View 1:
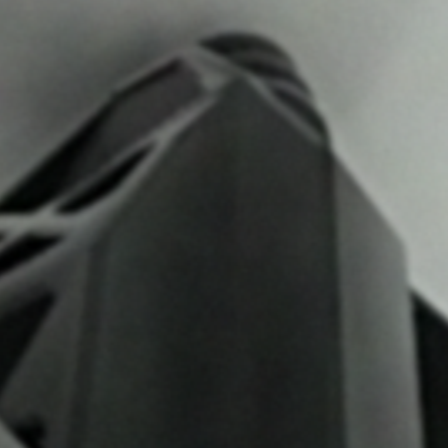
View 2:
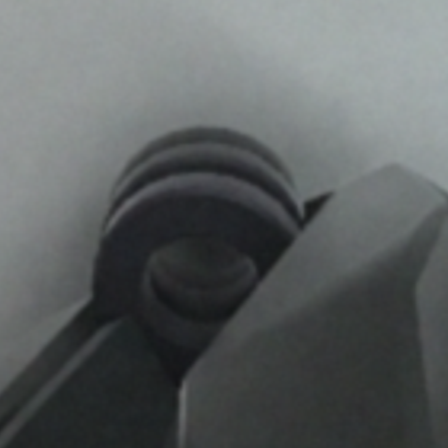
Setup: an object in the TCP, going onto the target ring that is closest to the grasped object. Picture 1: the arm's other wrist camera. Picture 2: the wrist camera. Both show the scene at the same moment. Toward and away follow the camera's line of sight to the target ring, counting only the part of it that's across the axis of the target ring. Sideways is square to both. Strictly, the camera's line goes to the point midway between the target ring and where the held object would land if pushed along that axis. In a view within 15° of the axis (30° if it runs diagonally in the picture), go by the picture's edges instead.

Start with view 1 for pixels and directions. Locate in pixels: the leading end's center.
x=252, y=144
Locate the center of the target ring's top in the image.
x=246, y=129
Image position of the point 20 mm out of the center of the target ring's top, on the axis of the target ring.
x=319, y=302
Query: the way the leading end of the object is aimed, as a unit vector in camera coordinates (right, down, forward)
[-0.10, -0.28, 0.95]
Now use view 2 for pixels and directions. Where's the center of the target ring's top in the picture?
x=204, y=256
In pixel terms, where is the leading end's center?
x=204, y=271
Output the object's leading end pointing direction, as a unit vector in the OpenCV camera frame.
[0.07, -0.24, 0.97]
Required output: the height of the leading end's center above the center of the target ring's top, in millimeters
1.7
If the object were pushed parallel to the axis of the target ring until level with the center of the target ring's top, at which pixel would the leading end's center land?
x=205, y=256
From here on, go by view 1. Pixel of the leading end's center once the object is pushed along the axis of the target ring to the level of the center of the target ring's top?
x=246, y=130
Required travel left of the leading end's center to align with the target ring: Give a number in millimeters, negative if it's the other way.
0.0
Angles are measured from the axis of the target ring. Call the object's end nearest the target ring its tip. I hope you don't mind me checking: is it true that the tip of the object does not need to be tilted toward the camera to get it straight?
No
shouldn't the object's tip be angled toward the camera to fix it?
yes
